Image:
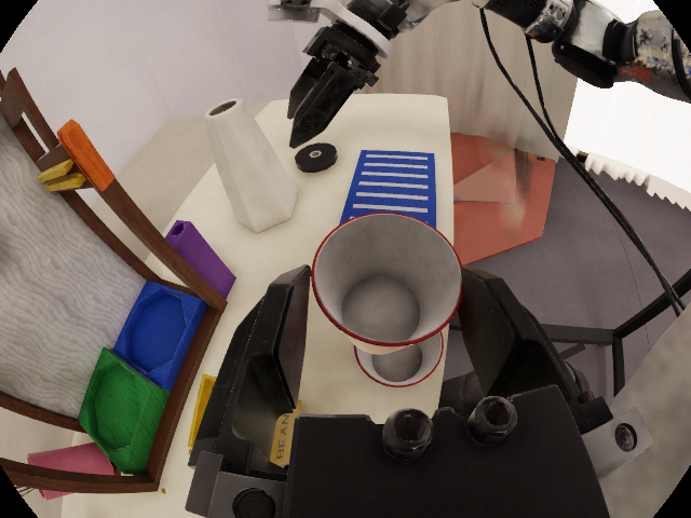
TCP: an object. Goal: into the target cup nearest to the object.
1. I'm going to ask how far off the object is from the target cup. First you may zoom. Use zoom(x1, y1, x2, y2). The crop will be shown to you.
zoom(250, 250, 460, 460)
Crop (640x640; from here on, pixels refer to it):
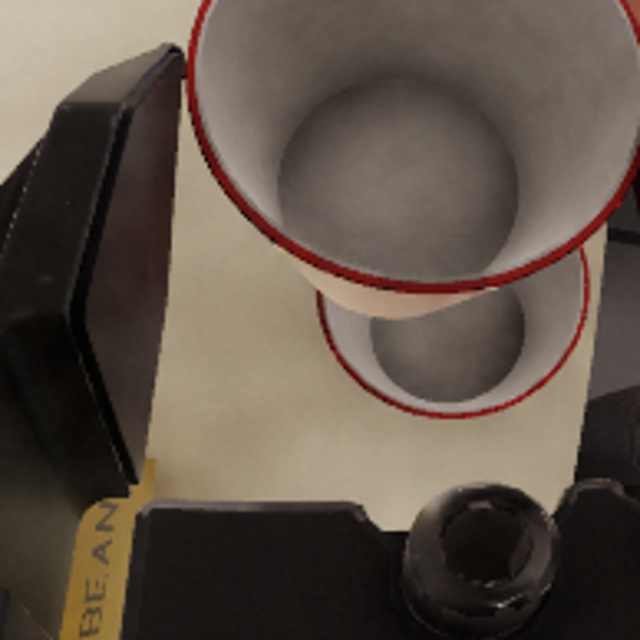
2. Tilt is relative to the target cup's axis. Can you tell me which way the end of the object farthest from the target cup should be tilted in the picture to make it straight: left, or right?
Left
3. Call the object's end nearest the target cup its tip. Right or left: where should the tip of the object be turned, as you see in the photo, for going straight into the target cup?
right
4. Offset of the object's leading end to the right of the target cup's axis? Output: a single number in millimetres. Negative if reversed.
-11
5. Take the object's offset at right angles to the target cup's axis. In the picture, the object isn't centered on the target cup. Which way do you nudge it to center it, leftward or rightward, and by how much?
Rightward, 11 mm
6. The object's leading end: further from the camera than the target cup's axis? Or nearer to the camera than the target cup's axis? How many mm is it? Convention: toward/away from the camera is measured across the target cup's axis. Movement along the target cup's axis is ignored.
further, 3 mm
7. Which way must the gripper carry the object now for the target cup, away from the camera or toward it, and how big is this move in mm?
Toward the camera, 3 mm.
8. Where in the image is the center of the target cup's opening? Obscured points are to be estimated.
(453, 283)
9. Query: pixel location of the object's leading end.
(392, 215)
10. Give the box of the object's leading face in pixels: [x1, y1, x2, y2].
[284, 119, 498, 320]
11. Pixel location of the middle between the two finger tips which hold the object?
(414, 47)
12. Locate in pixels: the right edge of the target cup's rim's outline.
(581, 280)
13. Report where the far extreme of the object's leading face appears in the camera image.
(395, 119)
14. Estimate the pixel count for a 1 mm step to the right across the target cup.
5.1
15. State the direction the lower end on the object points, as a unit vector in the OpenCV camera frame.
[0.03, 0.55, 0.84]
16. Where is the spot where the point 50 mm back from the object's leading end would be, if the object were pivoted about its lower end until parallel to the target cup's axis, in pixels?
(377, 51)
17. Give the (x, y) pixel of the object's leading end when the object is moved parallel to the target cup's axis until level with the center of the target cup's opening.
(397, 270)
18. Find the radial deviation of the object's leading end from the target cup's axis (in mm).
11 mm
